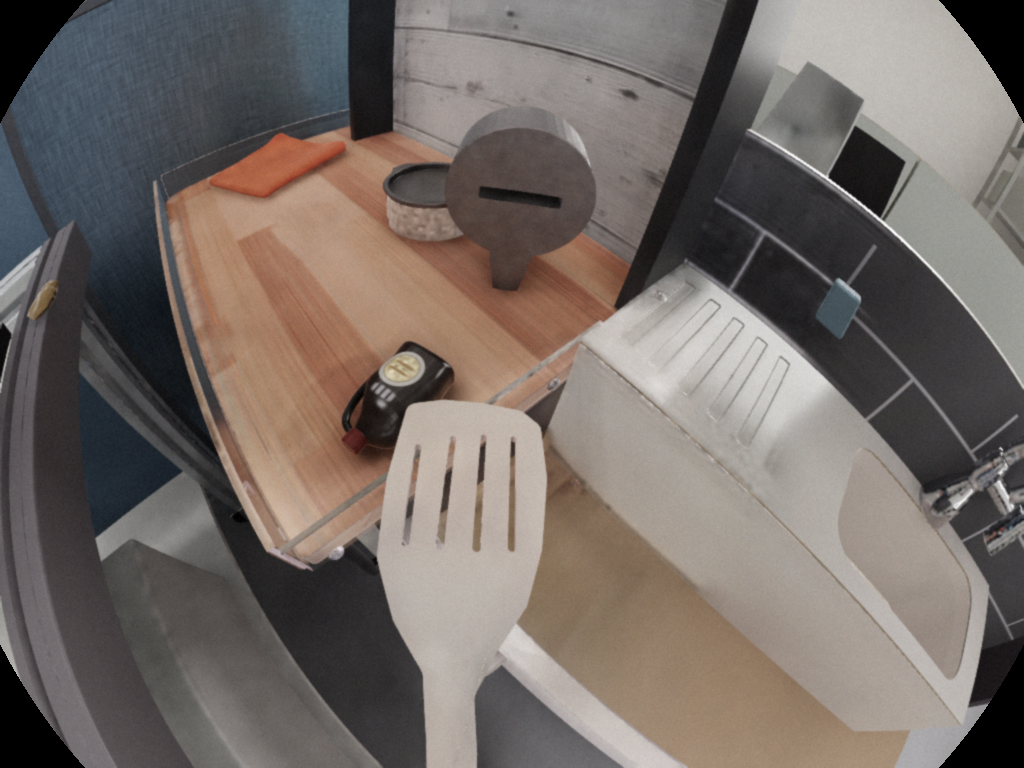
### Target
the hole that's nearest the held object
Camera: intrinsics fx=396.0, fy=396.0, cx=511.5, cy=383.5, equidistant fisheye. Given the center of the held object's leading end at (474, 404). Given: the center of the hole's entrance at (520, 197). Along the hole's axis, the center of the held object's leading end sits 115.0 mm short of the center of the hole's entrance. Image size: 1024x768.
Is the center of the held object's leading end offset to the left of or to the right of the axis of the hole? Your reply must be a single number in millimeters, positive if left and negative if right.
8.7
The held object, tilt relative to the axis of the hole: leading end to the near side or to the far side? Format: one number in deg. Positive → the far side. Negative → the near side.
11
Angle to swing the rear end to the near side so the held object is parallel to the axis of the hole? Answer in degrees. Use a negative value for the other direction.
-11
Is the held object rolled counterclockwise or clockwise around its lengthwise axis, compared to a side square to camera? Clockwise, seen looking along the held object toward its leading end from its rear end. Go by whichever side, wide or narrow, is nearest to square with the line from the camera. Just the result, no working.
clockwise
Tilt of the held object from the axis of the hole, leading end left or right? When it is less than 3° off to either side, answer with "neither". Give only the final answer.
neither
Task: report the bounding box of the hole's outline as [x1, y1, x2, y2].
[477, 186, 562, 209]
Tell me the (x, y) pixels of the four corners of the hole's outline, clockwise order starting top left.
(479, 186), (562, 197), (560, 209), (477, 198)
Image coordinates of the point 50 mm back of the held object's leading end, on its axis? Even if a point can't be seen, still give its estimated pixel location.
(462, 597)
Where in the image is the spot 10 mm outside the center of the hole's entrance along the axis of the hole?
(519, 207)
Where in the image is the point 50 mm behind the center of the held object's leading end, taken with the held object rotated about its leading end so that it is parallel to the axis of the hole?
(455, 603)
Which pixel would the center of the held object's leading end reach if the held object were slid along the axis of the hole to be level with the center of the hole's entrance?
(501, 195)
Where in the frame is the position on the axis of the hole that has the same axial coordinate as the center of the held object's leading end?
(508, 407)
